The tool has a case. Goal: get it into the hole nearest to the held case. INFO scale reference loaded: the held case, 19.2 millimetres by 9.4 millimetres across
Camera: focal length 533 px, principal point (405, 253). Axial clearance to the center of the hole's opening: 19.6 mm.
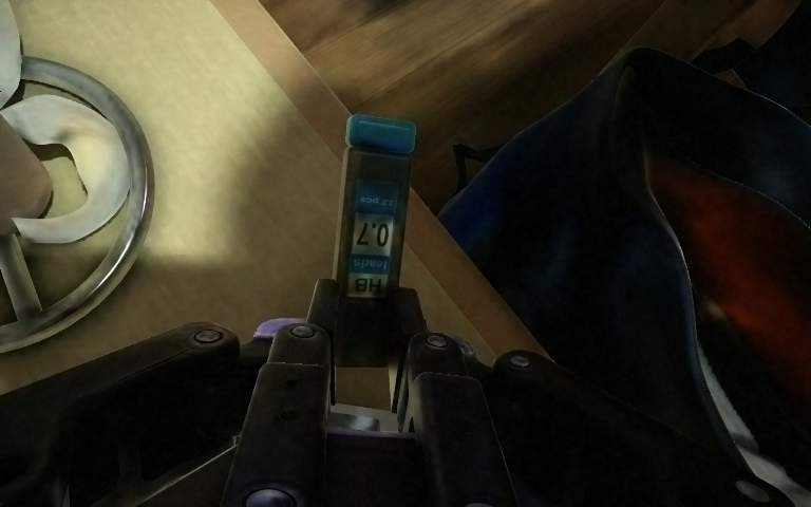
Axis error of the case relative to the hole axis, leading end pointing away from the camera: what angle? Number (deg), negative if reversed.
+2
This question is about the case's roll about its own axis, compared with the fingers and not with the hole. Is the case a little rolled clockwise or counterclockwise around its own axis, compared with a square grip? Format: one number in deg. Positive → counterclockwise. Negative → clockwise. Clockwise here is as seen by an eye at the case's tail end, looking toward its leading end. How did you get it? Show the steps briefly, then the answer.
Across its leading end, its midline runs from (326, 363) to (386, 363)
Square in the fingers, that would run from (325, 361) to (387, 365)
So it's rolled about 12° counterclockwise
So: +12
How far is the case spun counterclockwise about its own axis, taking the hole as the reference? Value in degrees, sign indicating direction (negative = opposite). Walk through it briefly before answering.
Across its leading end, its midline runs from (326, 363) to (386, 363)
Matched to the hole, that would run from (325, 361) to (387, 365)
So it's rolled about 11° counterclockwise
So: +11
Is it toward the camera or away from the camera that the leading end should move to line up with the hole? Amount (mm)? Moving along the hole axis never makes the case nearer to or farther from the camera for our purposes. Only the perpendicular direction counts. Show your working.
Leading end at (356, 363), hole at (344, 422)
Gap along the axis ≈ 19.6 mm
Pushed straight in, it lands at (345, 423)
Its miss has a component of 0.0 px toward the camera
Scale that way ≈ 1.41 px/mm
Offset = 0.0 / 1.41 = 0.0 mm
So: 0.0 mm
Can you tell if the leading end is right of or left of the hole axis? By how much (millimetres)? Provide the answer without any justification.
0.4 mm right
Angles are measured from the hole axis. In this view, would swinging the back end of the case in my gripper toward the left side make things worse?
Yes
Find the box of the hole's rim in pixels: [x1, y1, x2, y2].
[305, 408, 381, 437]
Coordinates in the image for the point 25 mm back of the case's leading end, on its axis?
(365, 284)
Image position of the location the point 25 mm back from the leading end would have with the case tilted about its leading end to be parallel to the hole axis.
(372, 285)
